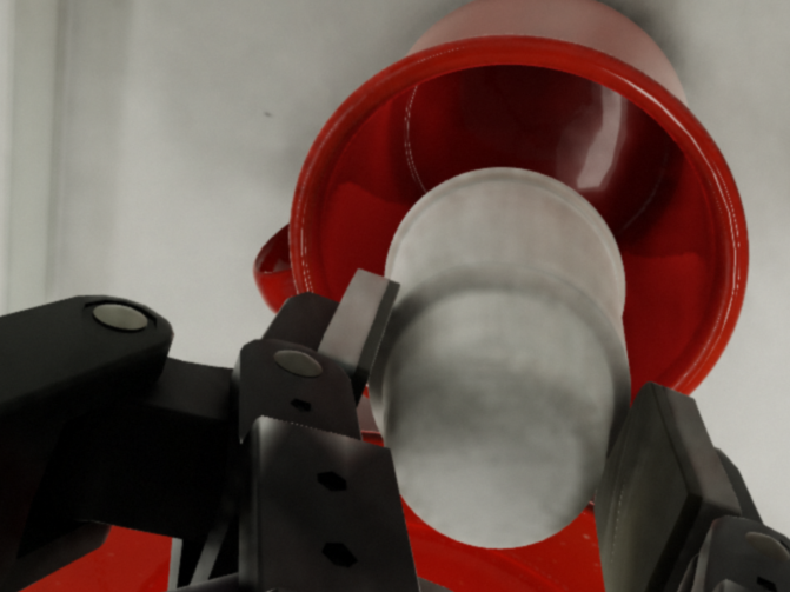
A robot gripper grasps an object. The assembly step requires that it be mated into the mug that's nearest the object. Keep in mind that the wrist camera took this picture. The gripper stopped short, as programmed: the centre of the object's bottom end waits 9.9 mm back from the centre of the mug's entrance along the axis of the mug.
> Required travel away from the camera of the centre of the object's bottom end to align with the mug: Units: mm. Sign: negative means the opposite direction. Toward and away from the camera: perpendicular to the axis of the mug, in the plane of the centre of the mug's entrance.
+0.3
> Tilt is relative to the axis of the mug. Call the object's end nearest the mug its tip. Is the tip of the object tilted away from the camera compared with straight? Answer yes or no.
yes
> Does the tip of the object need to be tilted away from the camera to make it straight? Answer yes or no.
no
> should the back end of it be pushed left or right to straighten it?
left
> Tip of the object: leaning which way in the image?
Left
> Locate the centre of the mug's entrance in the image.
(511, 262)
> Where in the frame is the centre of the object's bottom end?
(503, 283)
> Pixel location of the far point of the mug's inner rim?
(477, 435)
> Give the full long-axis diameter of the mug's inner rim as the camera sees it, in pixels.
417 px
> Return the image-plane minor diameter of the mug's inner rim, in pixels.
374 px
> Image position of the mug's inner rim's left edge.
(309, 221)
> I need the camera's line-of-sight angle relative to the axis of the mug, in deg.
26°
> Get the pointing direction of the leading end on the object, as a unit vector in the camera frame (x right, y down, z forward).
[0.10, -0.20, 0.97]
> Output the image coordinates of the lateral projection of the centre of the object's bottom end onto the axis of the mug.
(507, 285)
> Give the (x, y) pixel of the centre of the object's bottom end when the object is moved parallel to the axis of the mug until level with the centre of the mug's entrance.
(508, 260)
